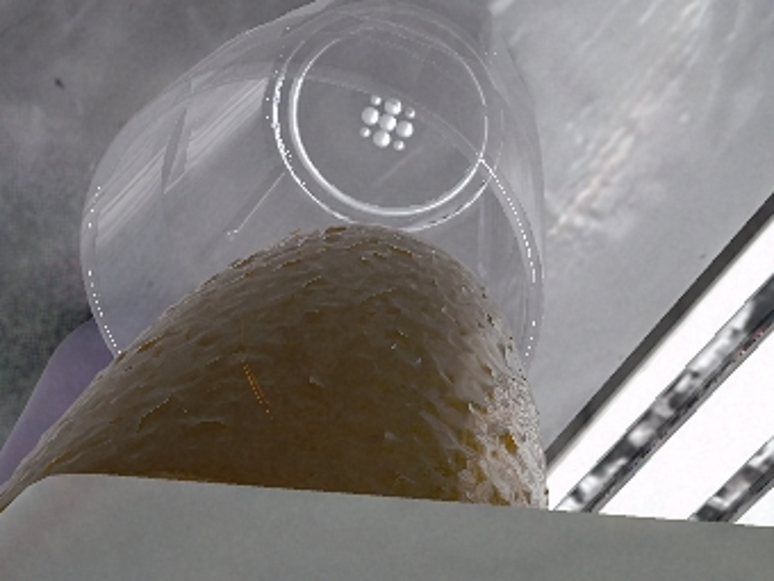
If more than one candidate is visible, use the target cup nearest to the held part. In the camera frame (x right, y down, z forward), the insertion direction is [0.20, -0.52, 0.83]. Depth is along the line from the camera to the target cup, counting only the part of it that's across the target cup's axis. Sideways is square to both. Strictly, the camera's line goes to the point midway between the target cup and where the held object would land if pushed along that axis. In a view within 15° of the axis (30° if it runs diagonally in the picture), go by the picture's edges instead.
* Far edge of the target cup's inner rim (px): [239, 452]

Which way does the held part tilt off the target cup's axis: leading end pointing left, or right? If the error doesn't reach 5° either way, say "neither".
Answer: neither
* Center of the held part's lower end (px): [369, 347]
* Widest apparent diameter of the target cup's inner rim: 447 px
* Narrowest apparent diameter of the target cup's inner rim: 378 px
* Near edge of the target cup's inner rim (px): [382, 99]
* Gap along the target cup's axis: 9.3 mm
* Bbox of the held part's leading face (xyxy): [231, 219, 512, 461]
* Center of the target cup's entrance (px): [303, 293]
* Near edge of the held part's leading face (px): [422, 232]
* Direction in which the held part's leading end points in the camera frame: [0.21, -0.54, 0.81]

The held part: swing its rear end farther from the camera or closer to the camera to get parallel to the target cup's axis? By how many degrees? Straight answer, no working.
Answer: Closer, 2°

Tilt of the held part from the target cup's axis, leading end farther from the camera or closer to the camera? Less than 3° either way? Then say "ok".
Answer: ok
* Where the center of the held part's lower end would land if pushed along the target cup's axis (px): [380, 319]
